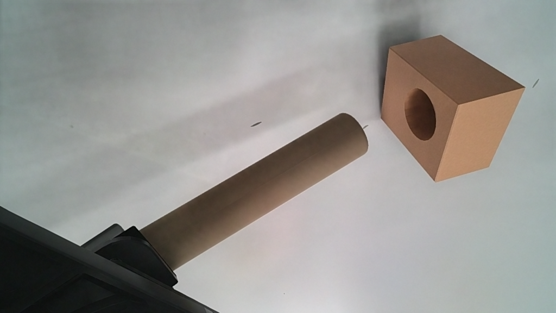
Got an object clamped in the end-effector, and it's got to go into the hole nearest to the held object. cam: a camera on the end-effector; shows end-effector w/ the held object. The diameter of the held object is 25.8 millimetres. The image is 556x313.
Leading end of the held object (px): (355, 131)
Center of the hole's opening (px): (419, 114)
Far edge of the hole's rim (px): (405, 118)
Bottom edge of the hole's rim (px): (425, 140)
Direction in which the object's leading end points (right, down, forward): [0.86, -0.50, 0.14]
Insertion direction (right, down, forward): [0.96, -0.25, 0.10]
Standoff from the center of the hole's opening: 37 mm
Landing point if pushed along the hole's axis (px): (417, 115)

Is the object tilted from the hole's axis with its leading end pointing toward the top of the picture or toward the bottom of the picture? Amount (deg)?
15.3° up

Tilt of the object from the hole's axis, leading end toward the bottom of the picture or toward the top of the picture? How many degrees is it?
15.3° up

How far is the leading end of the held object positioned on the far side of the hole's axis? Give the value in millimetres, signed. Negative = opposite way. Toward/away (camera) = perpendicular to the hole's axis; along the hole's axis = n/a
2

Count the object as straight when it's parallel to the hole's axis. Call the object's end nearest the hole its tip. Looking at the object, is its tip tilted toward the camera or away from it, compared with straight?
away

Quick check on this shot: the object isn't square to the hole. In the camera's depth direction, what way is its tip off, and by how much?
Away from the camera, 2.4°
